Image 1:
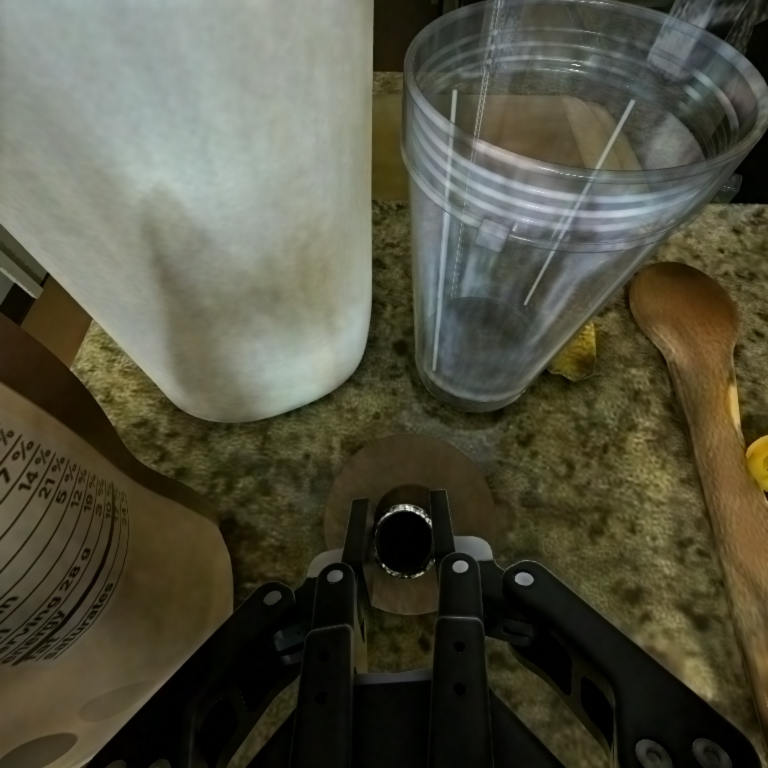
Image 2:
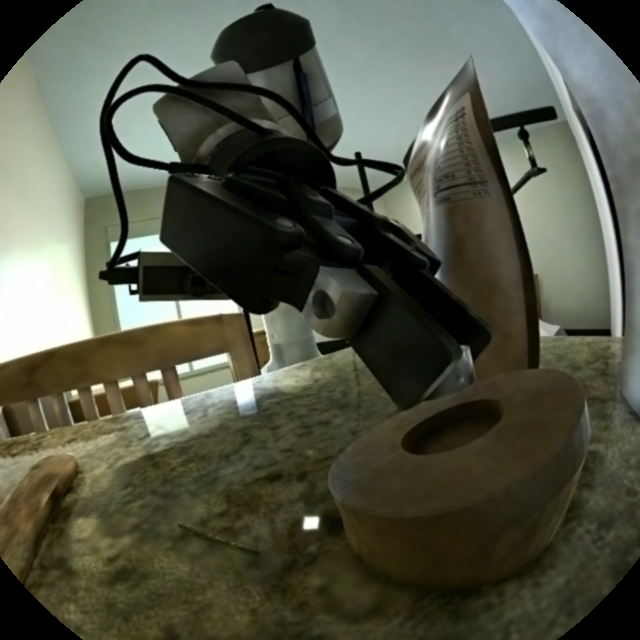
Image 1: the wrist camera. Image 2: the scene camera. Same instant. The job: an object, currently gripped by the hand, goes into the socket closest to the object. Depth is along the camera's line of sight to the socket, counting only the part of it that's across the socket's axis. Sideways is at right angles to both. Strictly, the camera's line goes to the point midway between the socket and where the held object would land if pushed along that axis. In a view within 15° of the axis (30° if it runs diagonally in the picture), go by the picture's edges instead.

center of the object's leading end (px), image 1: (405, 537)
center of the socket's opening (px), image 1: (410, 520)
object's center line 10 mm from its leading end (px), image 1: (404, 540)
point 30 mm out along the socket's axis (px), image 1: (417, 533)
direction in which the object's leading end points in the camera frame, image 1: [0.11, 0.25, 0.96]
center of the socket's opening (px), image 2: (452, 424)
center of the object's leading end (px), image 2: (433, 390)
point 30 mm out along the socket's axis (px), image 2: (418, 332)
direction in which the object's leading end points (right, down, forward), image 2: [0.21, 0.96, -0.17]
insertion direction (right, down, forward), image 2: [0.37, 0.92, -0.16]
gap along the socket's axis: 11 mm
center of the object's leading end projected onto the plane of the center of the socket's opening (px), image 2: (443, 421)
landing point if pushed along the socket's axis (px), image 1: (403, 533)

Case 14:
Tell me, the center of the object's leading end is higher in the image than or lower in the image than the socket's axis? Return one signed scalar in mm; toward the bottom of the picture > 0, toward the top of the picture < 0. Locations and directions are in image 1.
+5

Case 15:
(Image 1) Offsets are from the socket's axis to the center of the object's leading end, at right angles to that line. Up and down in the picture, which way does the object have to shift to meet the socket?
Up

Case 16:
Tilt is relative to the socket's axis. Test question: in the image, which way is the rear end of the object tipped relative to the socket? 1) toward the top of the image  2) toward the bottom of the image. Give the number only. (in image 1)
1

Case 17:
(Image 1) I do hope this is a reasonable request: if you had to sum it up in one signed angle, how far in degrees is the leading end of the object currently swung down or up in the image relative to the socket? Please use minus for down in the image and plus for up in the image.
-4°

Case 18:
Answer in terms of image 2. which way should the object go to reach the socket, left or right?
right
